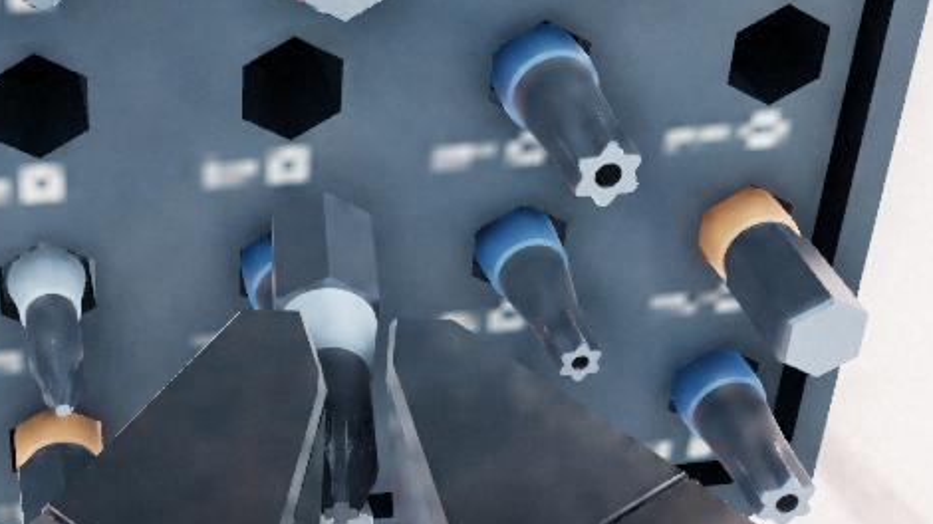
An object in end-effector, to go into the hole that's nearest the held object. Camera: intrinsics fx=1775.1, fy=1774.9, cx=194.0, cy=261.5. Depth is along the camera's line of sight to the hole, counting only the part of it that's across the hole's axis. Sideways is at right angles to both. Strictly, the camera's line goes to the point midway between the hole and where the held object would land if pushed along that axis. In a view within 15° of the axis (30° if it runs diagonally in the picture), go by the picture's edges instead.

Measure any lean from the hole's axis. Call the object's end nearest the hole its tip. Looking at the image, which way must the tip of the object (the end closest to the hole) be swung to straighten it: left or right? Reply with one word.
left
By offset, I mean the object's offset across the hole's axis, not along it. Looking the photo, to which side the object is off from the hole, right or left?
Left
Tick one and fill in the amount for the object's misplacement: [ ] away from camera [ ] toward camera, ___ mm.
Away from camera, 4.2 mm
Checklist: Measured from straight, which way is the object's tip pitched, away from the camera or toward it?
The tip is pitched 2° toward the camera.
